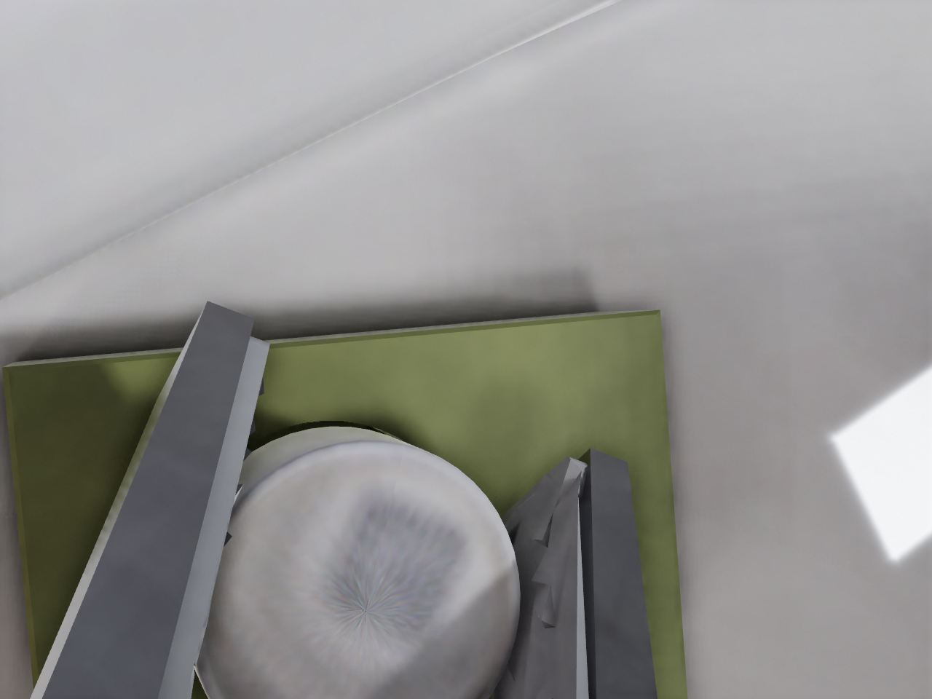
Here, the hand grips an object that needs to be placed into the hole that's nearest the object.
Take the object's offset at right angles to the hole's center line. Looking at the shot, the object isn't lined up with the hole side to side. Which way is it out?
Left
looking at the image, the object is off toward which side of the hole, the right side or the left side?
the left side
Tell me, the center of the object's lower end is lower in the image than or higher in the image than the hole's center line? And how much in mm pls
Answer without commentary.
Higher, 1.5 mm
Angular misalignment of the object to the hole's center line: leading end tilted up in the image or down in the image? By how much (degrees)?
0°
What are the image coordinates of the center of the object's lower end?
(331, 578)
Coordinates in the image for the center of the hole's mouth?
(326, 572)
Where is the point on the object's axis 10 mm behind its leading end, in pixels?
(355, 601)
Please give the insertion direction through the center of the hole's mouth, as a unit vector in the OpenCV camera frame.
[-0.31, -0.02, 0.95]
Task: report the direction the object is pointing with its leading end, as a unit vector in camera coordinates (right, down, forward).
[-0.33, -0.01, 0.94]
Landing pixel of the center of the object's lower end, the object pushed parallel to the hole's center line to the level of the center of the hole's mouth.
(313, 559)
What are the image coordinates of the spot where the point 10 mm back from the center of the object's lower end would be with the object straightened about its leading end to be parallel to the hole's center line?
(352, 602)
